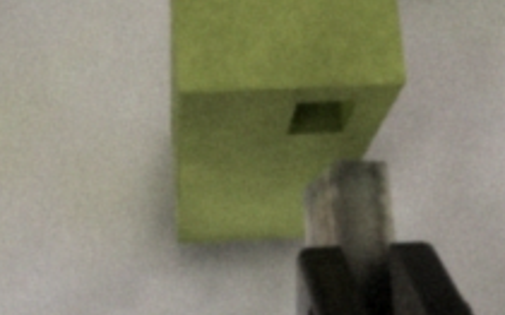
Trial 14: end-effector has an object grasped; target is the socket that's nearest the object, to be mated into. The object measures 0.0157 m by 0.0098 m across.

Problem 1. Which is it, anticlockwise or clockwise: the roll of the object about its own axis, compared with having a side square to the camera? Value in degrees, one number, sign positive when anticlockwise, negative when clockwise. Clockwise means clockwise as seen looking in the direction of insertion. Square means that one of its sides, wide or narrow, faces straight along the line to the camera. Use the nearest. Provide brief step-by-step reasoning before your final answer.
Across its leading end, its midline runs from x=318, y=172 to x=367, y=176
Square to the camera, that would run from x=316, y=177 to x=370, y=171
So it's rolled about 26° clockwise
Answer: -26
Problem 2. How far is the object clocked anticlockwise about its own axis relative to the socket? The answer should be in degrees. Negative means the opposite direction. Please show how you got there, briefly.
Across its leading end, its midline runs from x=318, y=172 to x=367, y=176
Matched to the socket, that would run from x=316, y=175 to x=370, y=173
So it's rolled about 15° clockwise
Answer: -15
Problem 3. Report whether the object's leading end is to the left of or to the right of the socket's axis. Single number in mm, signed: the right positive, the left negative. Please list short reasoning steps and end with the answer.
Leading end at x=343, y=174, socket at x=320, y=118
Gap along the axis ≈ 10.0 mm
Pushed straight in, it lands at x=338, y=122
Its miss has a component of 16.7 px to the right
Scale that way ≈ 5.52 px/mm
Offset = 16.7 / 5.52 = 3.0 mm
Answer: +3.0
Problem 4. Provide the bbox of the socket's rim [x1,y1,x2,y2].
[286, 100, 358, 134]
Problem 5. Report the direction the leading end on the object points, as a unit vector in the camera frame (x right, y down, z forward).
[-0.05, -0.93, 0.35]
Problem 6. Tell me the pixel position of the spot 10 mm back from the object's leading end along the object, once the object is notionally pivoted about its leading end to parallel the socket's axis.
x=348, y=228
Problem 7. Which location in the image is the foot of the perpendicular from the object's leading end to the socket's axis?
x=325, y=171
